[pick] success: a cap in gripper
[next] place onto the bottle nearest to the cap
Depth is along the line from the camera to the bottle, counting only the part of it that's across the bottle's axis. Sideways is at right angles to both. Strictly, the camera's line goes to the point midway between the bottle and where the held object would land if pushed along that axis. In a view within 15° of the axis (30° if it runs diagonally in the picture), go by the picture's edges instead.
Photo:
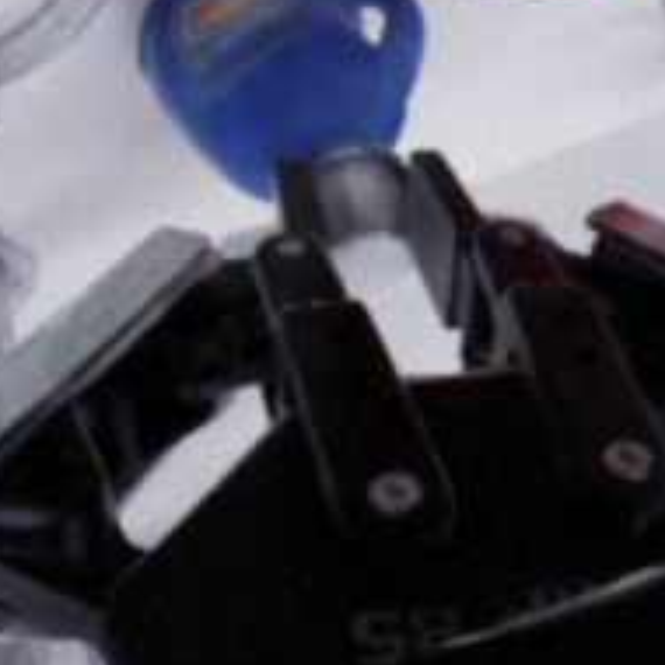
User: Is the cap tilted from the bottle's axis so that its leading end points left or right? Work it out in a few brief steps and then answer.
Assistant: Leading end at (351, 184)
20 mm back along its center line: (363, 250)
If it were straight, that would be at (386, 236)
The difference has a component of 26.6 px left
At about 4.93 px/mm, that's 26.6 / 4.93 = 5.4 mm
Its back end leans asin(5.4 / 20) = 16° that way, so its leading end points right
=> right
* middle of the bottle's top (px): (331, 151)
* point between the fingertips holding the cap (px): (355, 194)
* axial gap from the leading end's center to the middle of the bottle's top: 11.4 mm
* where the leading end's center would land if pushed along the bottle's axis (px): (333, 159)
